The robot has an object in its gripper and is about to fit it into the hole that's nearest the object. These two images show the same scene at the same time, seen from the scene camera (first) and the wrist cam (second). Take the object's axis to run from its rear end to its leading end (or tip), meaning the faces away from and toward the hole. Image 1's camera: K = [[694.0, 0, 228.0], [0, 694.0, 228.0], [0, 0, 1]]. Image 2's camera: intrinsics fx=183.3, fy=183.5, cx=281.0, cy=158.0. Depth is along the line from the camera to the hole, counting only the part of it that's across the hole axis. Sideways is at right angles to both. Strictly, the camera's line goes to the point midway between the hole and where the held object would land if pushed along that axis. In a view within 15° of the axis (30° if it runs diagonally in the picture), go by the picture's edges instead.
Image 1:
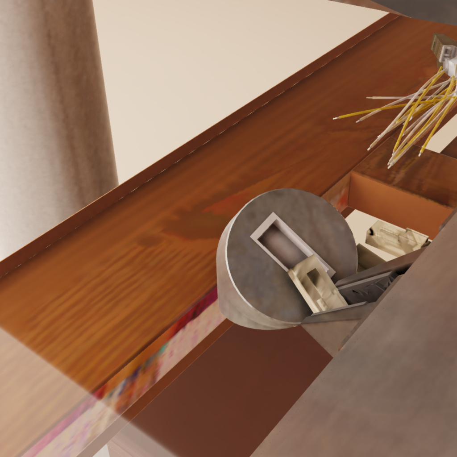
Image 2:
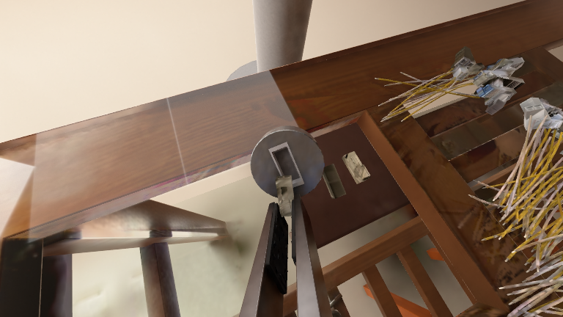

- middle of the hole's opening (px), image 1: (293, 254)
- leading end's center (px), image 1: (317, 295)
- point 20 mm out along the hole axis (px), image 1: (309, 244)
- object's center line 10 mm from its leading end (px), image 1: (325, 290)
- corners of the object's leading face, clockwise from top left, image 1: (286, 272), (309, 258), (349, 318), (327, 333)
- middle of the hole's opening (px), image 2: (286, 166)
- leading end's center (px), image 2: (286, 193)
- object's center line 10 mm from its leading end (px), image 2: (285, 199)
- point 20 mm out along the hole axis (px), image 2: (286, 178)
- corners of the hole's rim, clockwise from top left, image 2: (271, 152), (286, 146), (301, 180), (287, 186)
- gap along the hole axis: 6.5 mm
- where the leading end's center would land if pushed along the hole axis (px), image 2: (286, 189)
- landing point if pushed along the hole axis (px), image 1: (312, 297)
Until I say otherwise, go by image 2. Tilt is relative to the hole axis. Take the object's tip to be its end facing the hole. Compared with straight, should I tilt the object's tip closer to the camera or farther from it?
Closer to the camera.
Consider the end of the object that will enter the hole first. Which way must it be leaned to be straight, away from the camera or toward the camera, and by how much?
Toward the camera, 4.5°
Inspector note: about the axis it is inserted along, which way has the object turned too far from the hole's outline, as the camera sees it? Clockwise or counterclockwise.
clockwise
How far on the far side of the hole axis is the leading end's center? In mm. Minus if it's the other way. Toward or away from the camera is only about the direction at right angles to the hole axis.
18.6
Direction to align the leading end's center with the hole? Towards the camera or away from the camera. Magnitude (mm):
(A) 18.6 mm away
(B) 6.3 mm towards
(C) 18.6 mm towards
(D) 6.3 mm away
C
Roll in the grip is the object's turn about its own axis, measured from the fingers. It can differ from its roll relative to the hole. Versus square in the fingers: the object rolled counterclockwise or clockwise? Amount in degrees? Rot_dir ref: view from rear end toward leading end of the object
clockwise, 14.9 degrees
